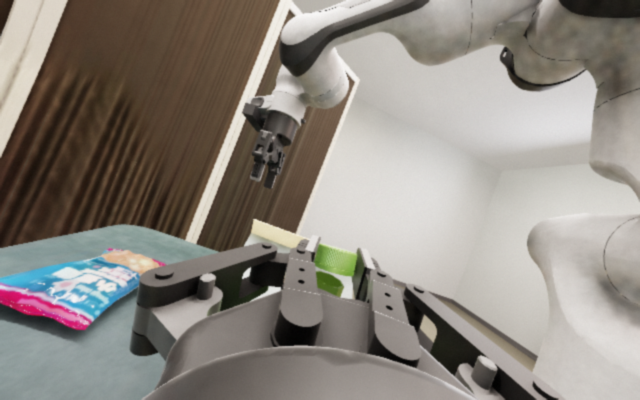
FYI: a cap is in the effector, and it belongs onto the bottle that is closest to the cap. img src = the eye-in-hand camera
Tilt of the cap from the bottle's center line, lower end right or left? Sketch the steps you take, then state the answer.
Lower end at [333, 269]
10 mm back along its center line: [336, 256]
If it were straight, that would be at [338, 257]
The difference has a component of 1.9 px left
At about 1.37 px/mm, that's 1.9 / 1.37 = 1.4 mm
Its tail end leans asin(1.4 / 10) = 8° that way, so its lower end points right
So: Right

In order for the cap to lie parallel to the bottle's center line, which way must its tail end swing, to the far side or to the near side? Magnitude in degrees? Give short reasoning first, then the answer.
If it were straight, the cap would be seen about 74° from end-on
It's seen about 82° from end-on
Its tail end leans 82 - 74 = 8° to the far side, so its lower end points to the near side
So: Near side, 8 degrees
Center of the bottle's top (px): [328, 279]
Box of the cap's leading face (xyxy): [313, 263, 353, 276]
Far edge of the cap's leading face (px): [334, 267]
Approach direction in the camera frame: [-0.36, 0.93, -0.01]
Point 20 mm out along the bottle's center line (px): [338, 253]
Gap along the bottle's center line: 7.1 mm
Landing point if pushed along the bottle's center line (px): [329, 278]
